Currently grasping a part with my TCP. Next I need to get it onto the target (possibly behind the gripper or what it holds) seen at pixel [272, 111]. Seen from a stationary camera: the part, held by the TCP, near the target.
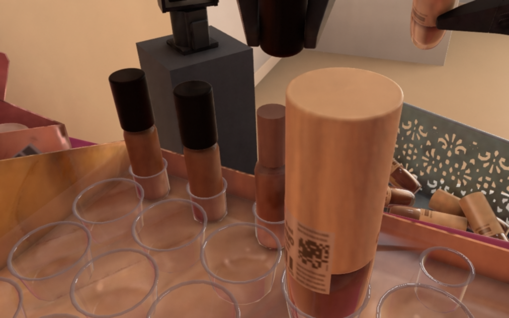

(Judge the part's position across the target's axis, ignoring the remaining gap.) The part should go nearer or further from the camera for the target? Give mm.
Nearer, 4.5 mm.
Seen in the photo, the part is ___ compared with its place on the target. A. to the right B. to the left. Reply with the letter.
A
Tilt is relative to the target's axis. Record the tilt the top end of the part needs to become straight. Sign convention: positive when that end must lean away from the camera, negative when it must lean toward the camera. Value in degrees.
14.6°
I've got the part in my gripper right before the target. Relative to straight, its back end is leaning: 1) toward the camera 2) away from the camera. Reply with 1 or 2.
1
